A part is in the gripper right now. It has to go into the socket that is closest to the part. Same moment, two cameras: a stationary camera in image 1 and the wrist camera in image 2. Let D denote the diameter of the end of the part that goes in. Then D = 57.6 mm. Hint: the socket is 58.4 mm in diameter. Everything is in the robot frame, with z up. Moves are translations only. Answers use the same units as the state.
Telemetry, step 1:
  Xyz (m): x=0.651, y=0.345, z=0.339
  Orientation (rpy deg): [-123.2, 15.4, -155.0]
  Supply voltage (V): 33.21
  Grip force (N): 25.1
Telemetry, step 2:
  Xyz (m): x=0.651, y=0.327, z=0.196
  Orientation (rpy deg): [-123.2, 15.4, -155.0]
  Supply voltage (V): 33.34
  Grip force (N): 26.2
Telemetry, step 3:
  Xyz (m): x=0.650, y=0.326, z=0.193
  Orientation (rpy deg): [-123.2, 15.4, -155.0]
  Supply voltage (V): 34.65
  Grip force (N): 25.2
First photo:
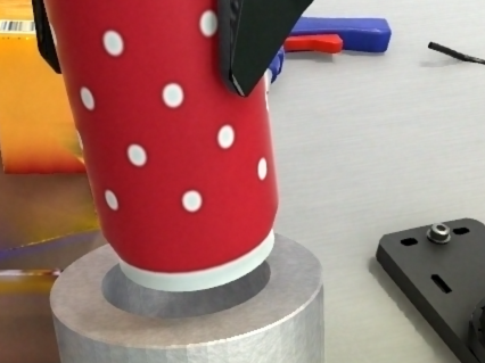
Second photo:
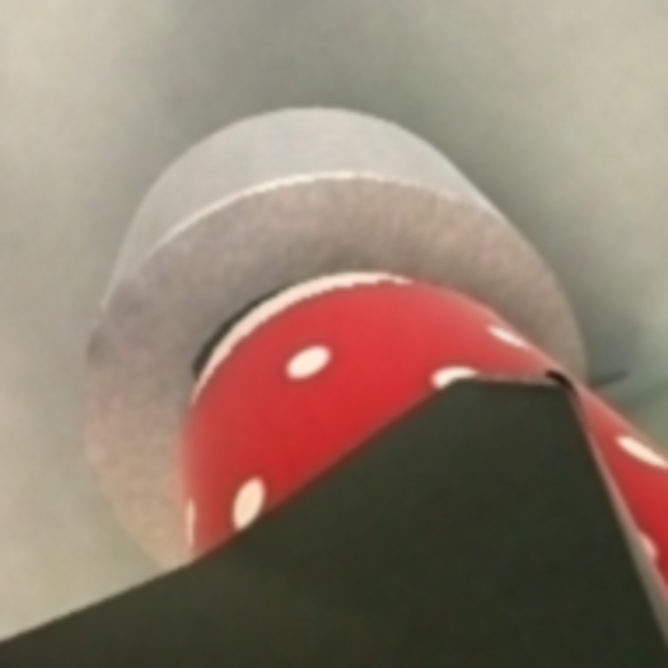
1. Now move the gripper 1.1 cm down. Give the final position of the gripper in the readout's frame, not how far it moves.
x=0.650, y=0.326, z=0.182
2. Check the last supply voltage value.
34.65 V
